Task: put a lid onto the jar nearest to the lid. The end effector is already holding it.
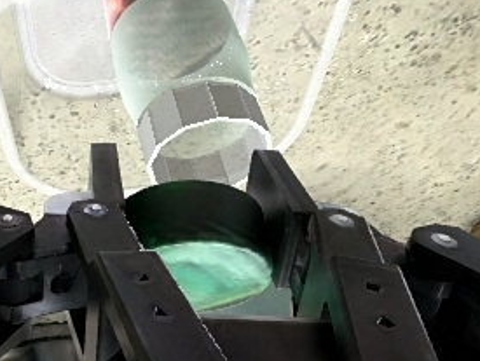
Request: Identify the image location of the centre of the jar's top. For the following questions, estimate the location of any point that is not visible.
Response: (209, 160)
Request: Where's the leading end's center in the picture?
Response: (184, 223)
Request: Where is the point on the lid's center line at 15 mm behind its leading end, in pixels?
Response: (189, 273)
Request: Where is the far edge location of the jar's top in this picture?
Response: (217, 193)
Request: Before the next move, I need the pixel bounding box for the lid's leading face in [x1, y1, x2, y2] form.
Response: [108, 177, 263, 260]
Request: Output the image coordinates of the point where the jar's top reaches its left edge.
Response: (148, 177)
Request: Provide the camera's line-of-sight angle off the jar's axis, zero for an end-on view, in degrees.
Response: 54°
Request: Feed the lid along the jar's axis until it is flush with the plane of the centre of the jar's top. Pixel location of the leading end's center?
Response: (171, 172)
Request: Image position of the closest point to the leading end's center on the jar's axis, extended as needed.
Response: (225, 211)
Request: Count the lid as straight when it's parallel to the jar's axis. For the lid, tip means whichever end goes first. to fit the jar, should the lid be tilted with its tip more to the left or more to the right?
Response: left
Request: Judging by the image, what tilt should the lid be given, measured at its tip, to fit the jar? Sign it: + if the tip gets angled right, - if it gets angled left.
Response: -8°
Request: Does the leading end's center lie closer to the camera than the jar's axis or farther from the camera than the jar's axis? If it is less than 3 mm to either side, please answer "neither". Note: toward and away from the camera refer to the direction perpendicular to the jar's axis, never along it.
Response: neither
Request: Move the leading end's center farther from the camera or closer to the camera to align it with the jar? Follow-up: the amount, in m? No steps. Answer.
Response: Closer, 0.001 m
